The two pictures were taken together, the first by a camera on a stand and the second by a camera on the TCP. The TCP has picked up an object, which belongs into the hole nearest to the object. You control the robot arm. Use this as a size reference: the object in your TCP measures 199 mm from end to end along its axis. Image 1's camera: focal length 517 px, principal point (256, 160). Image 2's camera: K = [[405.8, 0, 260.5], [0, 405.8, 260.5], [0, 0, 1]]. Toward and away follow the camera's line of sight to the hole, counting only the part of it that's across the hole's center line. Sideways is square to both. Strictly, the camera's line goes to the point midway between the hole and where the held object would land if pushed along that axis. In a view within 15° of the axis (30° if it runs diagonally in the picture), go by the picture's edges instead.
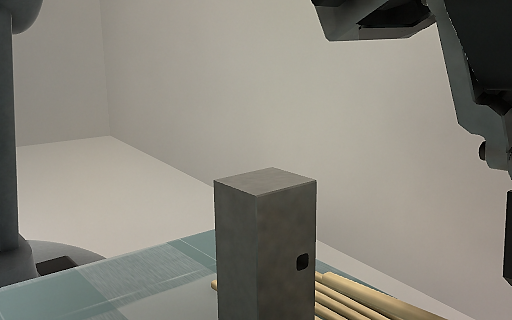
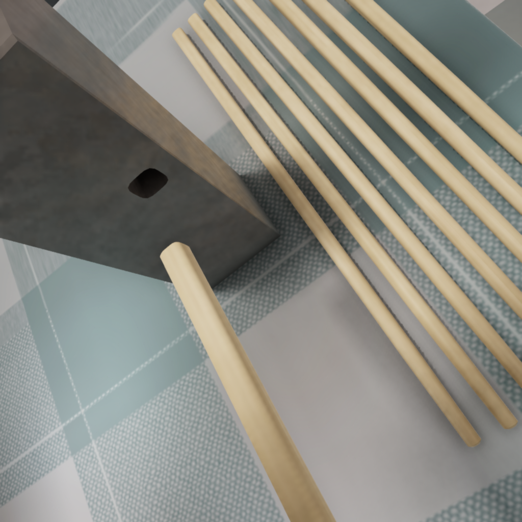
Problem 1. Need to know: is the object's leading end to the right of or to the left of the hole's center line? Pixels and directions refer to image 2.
Left
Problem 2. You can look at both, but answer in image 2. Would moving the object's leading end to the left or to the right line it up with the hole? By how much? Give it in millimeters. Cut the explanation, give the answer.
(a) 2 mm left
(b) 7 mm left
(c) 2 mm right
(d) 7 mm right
c
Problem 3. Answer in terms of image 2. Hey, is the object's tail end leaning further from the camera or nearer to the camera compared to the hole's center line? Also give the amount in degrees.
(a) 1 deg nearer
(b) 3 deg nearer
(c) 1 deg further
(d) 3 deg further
b
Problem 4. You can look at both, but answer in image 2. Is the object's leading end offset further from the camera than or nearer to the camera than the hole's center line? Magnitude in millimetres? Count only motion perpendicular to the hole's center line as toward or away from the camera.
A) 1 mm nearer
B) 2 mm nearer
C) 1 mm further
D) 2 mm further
D
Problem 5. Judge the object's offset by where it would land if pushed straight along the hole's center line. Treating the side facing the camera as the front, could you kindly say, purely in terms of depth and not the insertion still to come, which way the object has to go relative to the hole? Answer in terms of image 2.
Toward the front
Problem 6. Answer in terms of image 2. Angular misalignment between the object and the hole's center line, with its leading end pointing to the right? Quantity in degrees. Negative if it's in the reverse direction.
1
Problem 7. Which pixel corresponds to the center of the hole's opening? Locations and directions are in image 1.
(302, 261)
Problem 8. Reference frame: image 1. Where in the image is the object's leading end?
(325, 278)
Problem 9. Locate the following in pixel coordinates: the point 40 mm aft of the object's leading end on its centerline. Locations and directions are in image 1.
(401, 309)
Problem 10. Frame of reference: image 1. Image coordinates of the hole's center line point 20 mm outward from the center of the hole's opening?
(333, 276)
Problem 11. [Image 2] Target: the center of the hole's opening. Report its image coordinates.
(148, 183)
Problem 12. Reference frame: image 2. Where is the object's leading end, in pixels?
(174, 250)
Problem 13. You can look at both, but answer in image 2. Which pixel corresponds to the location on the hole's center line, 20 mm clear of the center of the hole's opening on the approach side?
(185, 251)
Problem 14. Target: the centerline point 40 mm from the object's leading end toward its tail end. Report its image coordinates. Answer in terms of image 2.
(265, 427)
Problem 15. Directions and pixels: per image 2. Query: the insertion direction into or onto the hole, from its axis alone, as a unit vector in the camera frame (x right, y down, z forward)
[-0.49, -0.78, 0.39]
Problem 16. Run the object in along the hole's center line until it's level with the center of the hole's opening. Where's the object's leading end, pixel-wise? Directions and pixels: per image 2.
(142, 191)
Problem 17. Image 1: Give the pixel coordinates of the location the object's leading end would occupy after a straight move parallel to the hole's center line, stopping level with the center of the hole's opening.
(298, 264)
